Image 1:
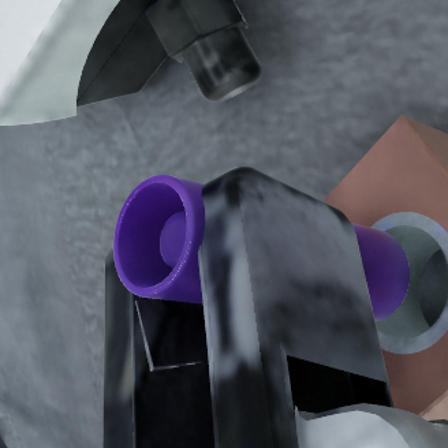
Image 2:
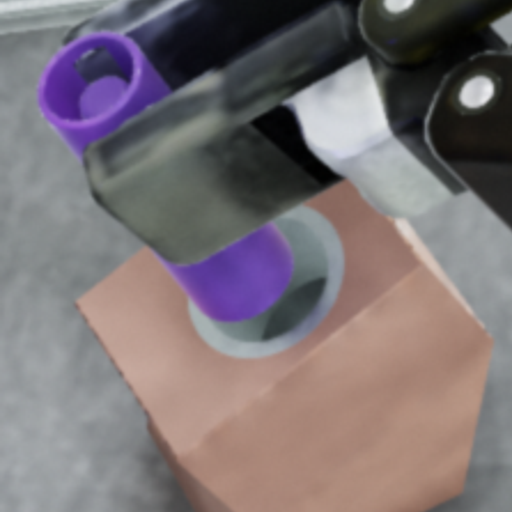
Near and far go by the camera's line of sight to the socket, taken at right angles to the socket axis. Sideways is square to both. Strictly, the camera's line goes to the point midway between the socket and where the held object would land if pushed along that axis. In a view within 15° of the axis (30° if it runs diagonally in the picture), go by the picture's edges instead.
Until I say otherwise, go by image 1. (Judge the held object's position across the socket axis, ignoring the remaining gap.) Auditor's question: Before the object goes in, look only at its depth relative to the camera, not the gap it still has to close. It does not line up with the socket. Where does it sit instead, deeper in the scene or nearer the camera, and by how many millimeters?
Deeper in the scene, 1.9 mm

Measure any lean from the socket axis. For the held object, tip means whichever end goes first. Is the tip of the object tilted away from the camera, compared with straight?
Yes

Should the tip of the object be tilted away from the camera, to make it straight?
No
